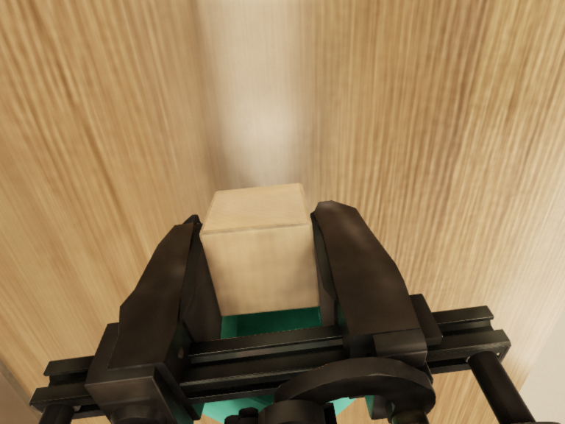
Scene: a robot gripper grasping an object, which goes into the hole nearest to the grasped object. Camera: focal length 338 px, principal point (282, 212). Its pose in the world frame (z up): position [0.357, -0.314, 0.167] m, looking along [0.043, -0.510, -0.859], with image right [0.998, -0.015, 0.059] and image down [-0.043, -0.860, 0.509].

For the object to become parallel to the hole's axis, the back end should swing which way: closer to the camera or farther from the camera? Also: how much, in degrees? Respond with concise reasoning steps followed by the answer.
If it were straight, the object would be seen about 48° from end-on
It's seen about 54° from end-on
Its back end leans 54 - 48 = 6° farther from the camera, so its leading end points closer to the camera
So: 6° closer
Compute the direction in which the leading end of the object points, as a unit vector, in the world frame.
[0.09, -0.99, 0.12]
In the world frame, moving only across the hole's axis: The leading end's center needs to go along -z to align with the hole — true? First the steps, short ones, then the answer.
Move right ≈ -2.0 mm, along [0.97, 0.17, -0.17]
Move farther from the camera ≈ -1.3 mm, along [-0.16, -0.03, -0.99]
z: -2.0 × -0.17 + -1.3 × -0.99 = 1.6 mm
So: No
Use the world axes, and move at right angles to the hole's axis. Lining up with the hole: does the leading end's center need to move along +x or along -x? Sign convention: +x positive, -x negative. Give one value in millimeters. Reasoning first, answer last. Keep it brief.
Move right ≈ -2.0 mm, along [0.97, 0.17, -0.17]
Move farther from the camera ≈ -1.3 mm, along [-0.16, -0.03, -0.99]
x: -2.0 × 0.97 + -1.3 × -0.16 = -1.7 mm
So: -1.7
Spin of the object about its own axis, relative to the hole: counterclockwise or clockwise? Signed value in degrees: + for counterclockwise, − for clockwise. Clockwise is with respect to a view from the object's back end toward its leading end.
-1
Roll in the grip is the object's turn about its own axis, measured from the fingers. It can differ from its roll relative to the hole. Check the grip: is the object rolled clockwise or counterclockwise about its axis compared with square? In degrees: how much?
1° clockwise
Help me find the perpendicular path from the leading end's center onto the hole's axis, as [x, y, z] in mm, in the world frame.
[-1.7, -0.3, 1.7]
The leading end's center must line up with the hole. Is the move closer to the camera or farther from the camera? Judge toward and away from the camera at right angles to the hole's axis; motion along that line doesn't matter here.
Closer
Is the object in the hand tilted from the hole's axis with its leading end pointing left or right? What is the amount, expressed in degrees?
6° left
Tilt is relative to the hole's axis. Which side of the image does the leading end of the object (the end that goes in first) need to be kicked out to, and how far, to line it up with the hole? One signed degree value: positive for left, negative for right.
-6°
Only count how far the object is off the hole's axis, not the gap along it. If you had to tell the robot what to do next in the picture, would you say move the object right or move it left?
I'd say move it left.
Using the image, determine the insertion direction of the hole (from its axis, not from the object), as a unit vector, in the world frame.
[0.17, -0.99, 0.00]
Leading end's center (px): (270, 283)
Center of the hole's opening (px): (268, 296)
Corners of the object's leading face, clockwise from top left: (230, 264), (311, 255), (320, 307), (219, 317)
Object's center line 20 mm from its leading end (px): (262, 231)
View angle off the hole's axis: 46°
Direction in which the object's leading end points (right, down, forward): [0.11, 0.91, 0.41]
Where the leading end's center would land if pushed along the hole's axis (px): (272, 292)
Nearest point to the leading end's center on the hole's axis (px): (265, 287)
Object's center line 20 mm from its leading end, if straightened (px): (257, 236)
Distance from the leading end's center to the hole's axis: 2.4 mm
